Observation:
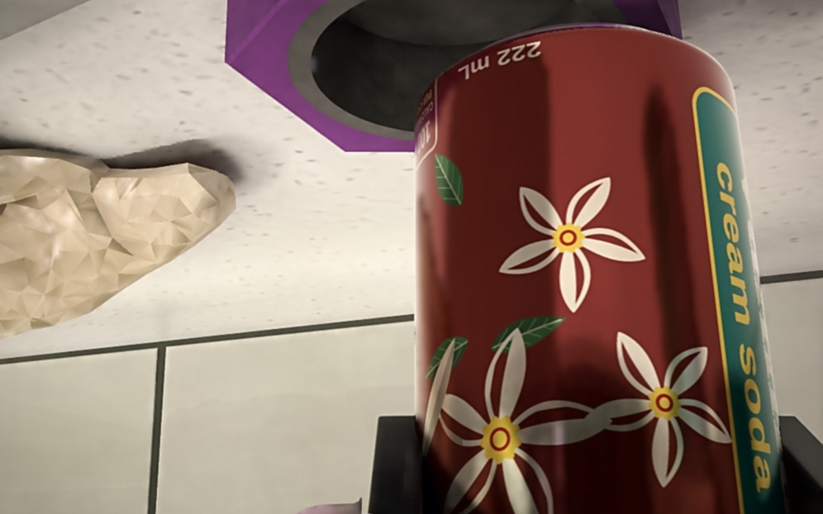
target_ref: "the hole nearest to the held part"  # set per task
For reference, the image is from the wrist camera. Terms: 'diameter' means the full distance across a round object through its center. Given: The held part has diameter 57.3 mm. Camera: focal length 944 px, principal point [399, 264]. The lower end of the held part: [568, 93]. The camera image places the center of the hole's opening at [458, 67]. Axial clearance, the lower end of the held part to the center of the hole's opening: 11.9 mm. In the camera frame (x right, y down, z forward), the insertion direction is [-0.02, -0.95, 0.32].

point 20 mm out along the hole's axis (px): [462, 158]
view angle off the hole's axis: 60°
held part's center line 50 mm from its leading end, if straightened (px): [590, 356]
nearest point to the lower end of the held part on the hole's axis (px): [460, 121]
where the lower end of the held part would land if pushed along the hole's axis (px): [563, 37]
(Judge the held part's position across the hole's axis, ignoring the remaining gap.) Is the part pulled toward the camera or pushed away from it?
pulled
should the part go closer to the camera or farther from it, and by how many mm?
farther from the camera, 8 mm
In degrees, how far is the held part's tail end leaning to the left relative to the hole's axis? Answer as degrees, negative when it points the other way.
1
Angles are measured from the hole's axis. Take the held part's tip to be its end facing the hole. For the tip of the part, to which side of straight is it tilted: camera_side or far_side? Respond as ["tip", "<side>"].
["tip", "far_side"]
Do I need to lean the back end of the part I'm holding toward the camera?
No.
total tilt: 2°
